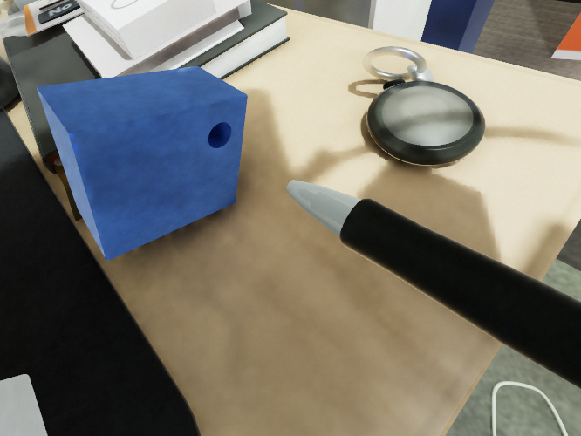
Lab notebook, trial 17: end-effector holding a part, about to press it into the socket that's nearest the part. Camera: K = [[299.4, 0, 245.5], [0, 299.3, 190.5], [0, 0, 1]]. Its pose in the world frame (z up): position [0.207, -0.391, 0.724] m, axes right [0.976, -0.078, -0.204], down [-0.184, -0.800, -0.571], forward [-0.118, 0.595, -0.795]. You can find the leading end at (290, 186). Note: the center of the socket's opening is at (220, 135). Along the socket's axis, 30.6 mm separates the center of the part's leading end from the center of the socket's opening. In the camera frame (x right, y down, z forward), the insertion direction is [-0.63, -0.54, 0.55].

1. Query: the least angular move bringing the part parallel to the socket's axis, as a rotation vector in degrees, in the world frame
[3, 2, -6]

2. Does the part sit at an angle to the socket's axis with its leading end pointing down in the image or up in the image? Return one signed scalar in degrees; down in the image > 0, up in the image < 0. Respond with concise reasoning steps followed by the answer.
Leading end at (290, 186)
30 mm back along its center line: (416, 254)
If it were straight, that would be at (404, 271)
The difference has a component of 20.7 px up in the image
At about 5.37 px/mm, that's 20.7 / 5.37 = 3.9 mm
Its tail end leans asin(3.9 / 30) = 7° that way, so its leading end points down in the image
So: 7

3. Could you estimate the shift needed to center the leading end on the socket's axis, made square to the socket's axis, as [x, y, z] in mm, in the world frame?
[0.1, 0.1, -1.6]

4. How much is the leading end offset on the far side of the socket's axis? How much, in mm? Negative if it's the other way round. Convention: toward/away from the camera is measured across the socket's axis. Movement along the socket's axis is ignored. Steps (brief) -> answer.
Leading end at (290, 186), socket at (220, 135)
Gap along the axis ≈ 30.6 mm
Pushed straight in, it lands at (218, 132)
Its miss has a component of 3.6 px closer to the camera
Scale that way ≈ 2.34 px/mm
Offset = 3.6 / 2.34 = 1.5 mm
So: -1.5

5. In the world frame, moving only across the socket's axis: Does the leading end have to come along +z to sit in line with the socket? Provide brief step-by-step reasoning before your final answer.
Move down in the image ≈ 0.5 mm, along [-0.74, -0.53, -0.41]
Move farther from the camera ≈ 1.5 mm, along [0.33, 0.24, -0.91]
z: 0.5 × -0.41 + 1.5 × -0.91 = -1.6 mm
So: no

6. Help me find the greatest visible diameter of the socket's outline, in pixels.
29

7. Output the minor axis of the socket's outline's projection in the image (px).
20

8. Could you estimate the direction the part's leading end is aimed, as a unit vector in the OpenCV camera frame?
[-0.69, -0.43, 0.58]
